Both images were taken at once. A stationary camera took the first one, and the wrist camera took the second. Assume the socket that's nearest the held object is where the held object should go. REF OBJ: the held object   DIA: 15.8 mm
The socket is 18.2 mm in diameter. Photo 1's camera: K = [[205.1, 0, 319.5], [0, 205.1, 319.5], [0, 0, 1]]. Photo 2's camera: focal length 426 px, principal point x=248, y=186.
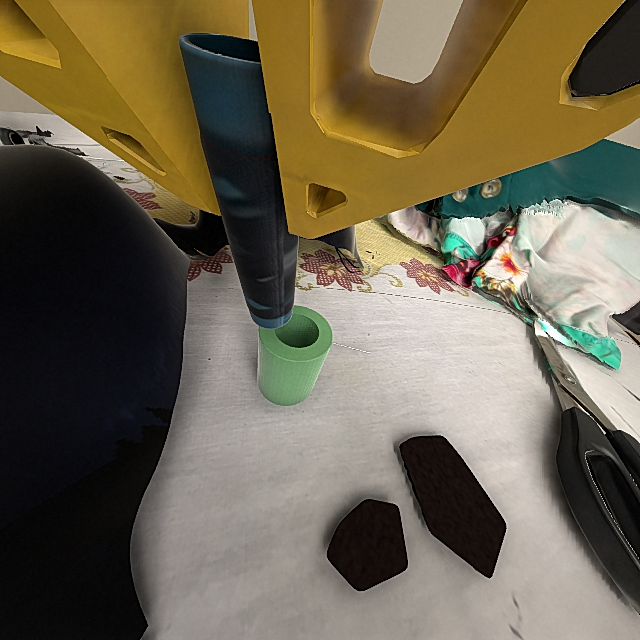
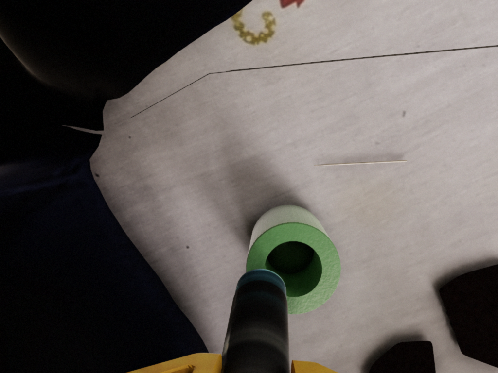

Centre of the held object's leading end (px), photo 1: x=271, y=311
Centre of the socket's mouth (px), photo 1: x=297, y=329
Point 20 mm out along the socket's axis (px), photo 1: x=306, y=290
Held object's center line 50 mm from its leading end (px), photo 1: x=254, y=131
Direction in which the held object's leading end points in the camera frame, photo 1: [-0.14, 0.52, 0.84]
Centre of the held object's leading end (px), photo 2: x=261, y=290
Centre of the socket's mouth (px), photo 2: x=293, y=269
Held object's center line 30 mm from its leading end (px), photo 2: x=255, y=363
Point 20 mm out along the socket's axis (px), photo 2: x=297, y=290
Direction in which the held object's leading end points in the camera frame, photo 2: [0.07, -0.34, 0.94]
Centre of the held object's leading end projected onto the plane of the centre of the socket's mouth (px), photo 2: x=261, y=280
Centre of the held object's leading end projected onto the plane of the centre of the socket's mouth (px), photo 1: x=270, y=328
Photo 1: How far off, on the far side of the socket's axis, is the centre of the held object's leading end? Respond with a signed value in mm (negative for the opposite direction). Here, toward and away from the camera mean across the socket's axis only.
-1
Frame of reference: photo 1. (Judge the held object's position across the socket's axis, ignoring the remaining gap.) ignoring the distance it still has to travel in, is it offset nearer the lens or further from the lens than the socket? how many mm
nearer the lens, 1 mm
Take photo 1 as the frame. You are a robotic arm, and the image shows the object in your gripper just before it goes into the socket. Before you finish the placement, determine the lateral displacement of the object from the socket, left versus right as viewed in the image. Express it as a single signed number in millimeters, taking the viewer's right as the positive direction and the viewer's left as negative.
-11 mm
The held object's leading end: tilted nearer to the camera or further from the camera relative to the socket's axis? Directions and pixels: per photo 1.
Further
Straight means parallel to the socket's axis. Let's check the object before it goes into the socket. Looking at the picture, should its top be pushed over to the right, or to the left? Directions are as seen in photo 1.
Right
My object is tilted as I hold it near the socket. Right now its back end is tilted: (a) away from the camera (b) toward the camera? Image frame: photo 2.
a
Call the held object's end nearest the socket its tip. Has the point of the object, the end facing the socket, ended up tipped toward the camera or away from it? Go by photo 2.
Toward the camera
